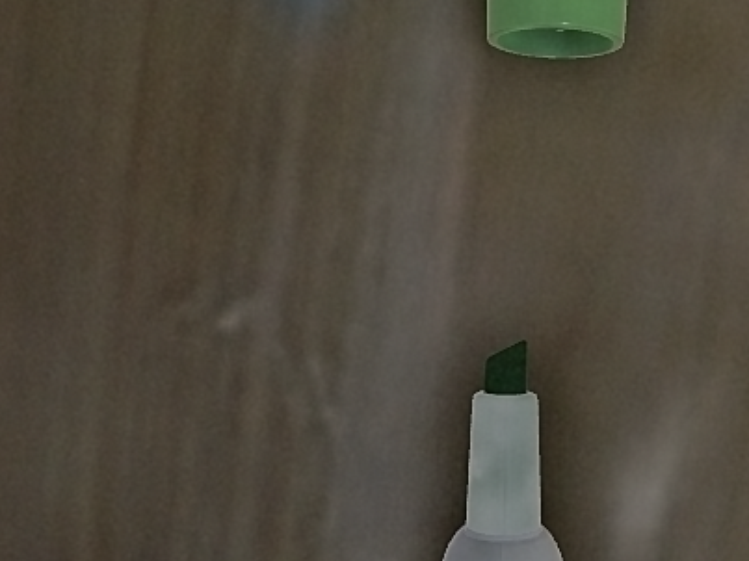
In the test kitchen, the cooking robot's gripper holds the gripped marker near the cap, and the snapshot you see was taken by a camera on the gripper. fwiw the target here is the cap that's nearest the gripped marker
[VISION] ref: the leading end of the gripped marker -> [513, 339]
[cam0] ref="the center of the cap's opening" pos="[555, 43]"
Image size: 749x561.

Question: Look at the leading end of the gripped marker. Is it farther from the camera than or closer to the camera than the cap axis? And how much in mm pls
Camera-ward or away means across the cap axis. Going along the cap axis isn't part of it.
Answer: farther, 4.5 mm
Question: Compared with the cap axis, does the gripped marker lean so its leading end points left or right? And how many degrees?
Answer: left, 0.9°
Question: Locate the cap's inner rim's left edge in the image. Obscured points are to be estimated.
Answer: [496, 41]
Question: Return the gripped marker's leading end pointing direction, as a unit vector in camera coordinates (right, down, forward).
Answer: [0.02, -1.00, -0.01]
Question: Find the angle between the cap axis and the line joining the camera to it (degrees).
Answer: 76.7°
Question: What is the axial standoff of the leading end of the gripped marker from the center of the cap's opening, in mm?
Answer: 34.8 mm
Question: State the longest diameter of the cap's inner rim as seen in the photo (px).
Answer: 118 px
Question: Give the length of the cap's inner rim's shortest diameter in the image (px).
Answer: 29 px
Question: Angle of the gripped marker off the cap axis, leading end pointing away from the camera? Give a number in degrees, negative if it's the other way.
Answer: +3.8
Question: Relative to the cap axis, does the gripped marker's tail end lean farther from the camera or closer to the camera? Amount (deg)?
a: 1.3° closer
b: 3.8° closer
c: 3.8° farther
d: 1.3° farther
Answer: b
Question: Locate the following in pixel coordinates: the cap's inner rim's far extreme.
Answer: [553, 56]
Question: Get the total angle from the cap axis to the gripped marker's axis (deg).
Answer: 3.9°
